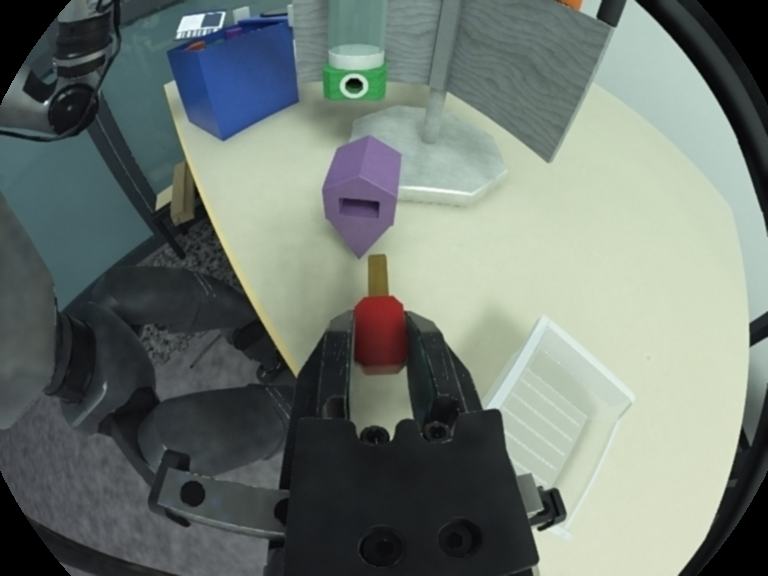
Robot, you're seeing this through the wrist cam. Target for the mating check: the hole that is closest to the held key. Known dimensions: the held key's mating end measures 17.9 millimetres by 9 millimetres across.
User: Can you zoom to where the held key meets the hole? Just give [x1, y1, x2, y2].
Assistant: [250, 120, 540, 410]
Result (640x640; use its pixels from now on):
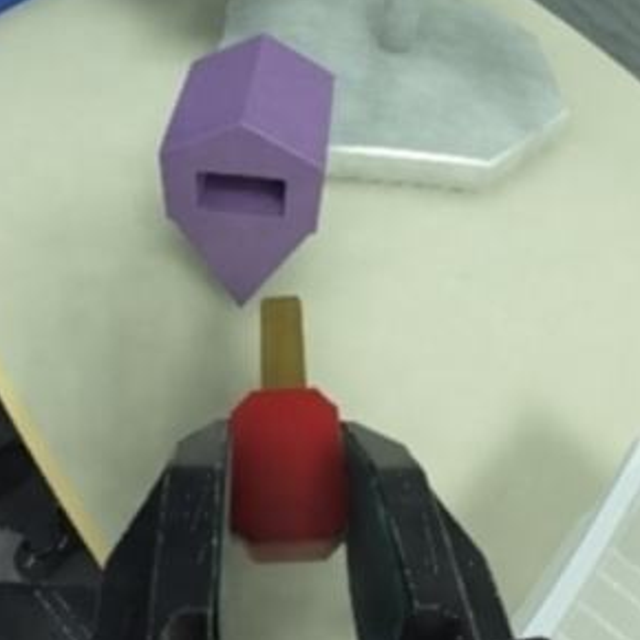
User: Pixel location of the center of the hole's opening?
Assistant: (240, 194)
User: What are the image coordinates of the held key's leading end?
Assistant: (280, 298)
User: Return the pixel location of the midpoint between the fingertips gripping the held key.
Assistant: (284, 430)
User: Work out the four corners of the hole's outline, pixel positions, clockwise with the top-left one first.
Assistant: (195, 170), (286, 179), (283, 218), (197, 209)
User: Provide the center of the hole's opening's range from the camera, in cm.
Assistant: 16.9 cm
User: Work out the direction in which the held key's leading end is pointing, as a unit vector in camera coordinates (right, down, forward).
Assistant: [-0.04, -0.77, 0.64]
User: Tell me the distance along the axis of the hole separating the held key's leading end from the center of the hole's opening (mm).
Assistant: 33.5 mm
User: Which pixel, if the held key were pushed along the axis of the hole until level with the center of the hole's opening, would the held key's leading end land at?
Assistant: (295, 193)
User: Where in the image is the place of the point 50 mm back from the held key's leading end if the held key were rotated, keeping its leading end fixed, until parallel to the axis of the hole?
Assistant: (252, 516)
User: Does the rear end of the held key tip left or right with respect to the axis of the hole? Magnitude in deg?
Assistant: Right, 6°
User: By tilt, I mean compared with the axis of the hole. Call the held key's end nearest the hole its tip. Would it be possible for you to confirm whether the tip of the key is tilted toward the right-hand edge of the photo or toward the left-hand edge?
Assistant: It is tilted toward the left-hand edge.
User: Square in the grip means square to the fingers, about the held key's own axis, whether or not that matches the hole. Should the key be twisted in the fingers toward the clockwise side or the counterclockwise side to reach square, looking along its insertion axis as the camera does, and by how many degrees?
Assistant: the clockwise side, 6 degrees
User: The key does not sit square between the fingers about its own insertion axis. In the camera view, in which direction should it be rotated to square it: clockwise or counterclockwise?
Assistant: Clockwise
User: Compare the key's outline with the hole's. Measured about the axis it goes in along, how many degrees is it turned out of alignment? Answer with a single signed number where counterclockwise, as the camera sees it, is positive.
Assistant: +6 degrees
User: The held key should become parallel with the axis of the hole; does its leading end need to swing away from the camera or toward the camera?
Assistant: Toward
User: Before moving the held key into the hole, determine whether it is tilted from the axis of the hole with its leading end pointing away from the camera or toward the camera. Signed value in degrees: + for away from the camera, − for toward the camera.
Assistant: 11
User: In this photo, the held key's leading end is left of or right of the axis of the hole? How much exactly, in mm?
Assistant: Right, 13.7 mm
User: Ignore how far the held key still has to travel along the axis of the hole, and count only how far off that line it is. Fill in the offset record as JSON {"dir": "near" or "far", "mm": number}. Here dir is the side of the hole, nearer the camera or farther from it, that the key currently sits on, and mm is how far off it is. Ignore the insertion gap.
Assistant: {"dir": "near", "mm": 4.0}
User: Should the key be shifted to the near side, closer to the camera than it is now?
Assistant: No
